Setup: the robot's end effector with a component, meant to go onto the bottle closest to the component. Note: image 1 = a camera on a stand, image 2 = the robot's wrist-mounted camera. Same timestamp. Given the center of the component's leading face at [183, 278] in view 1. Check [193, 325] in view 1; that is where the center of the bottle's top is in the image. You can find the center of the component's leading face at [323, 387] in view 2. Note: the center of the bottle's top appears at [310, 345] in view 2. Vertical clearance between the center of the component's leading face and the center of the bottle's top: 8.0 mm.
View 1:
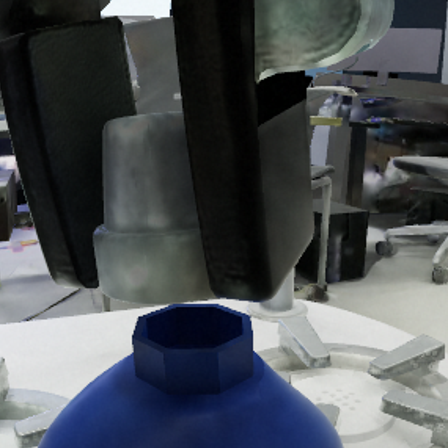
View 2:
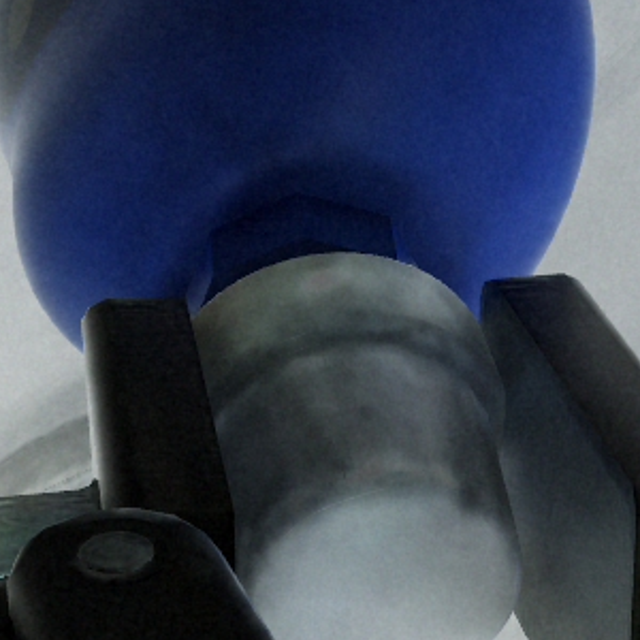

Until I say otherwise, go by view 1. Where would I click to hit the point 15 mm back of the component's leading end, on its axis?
[173, 176]
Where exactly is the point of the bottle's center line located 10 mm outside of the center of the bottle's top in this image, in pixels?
[191, 263]
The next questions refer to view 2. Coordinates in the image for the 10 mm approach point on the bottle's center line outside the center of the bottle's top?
[318, 422]
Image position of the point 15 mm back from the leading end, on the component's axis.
[360, 512]
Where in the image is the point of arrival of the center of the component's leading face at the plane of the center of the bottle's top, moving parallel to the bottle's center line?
[316, 326]
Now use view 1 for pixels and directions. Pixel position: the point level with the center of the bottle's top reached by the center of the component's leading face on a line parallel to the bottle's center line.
[184, 329]
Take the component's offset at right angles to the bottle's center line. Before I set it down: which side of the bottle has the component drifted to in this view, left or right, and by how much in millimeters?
Left, 1.3 millimeters
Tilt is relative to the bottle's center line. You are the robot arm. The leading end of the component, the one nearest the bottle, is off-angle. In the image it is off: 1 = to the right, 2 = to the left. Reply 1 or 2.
1
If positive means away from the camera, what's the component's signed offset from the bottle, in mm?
-1.3 mm
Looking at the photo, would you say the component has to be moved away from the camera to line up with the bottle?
Yes
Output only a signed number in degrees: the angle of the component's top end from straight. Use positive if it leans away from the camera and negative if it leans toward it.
3
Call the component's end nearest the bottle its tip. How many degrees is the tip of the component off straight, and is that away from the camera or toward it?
3°, toward the camera
